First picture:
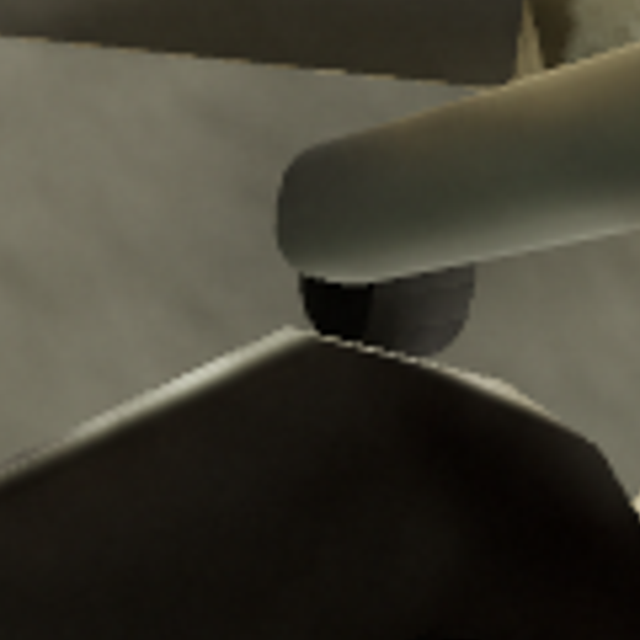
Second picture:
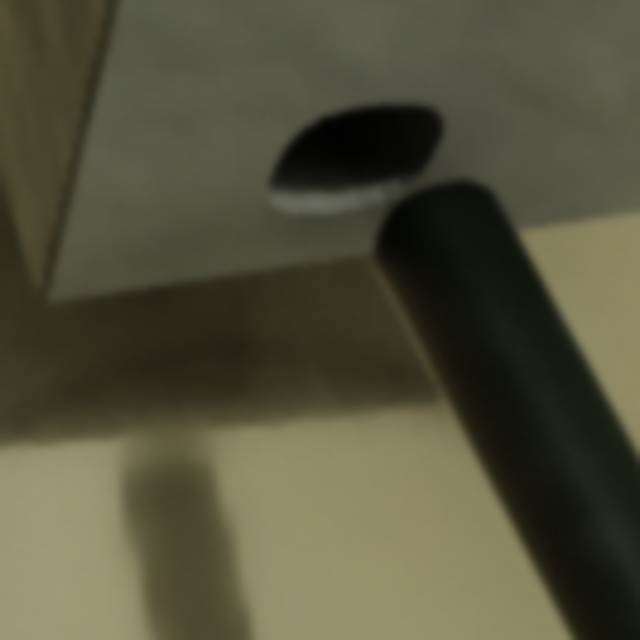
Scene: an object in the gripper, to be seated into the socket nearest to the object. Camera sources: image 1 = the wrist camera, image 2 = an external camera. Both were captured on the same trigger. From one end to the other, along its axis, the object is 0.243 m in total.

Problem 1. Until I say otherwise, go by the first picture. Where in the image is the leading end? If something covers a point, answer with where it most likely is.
(337, 215)

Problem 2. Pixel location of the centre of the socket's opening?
(389, 266)

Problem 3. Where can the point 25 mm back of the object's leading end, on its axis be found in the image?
(445, 187)

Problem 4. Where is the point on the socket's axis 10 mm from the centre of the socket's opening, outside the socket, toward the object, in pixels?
(448, 255)

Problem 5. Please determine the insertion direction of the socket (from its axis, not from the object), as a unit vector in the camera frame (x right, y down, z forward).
[-0.32, 0.17, 0.93]

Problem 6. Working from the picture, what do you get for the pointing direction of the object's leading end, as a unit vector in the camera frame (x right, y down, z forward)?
[-0.23, 0.16, 0.96]

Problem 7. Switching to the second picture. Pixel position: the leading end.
(424, 211)

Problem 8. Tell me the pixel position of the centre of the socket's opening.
(355, 160)

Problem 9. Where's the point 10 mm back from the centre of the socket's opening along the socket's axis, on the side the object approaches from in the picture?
(411, 302)

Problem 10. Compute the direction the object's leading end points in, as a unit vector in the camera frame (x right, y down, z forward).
[-0.40, -0.80, 0.45]

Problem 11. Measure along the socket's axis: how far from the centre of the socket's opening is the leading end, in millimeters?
3 mm

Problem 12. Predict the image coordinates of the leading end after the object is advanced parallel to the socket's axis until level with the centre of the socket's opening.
(409, 174)

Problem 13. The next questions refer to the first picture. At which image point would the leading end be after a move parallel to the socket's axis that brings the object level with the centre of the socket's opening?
(322, 218)

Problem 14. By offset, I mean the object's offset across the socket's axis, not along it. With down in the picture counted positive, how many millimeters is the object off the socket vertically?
-3 mm

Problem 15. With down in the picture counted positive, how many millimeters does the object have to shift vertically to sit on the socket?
3 mm

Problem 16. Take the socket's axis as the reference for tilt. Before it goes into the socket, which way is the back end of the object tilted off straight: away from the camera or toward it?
The back end is tilted 6° toward the camera.

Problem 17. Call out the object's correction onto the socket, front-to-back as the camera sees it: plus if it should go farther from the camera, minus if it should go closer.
+3 mm
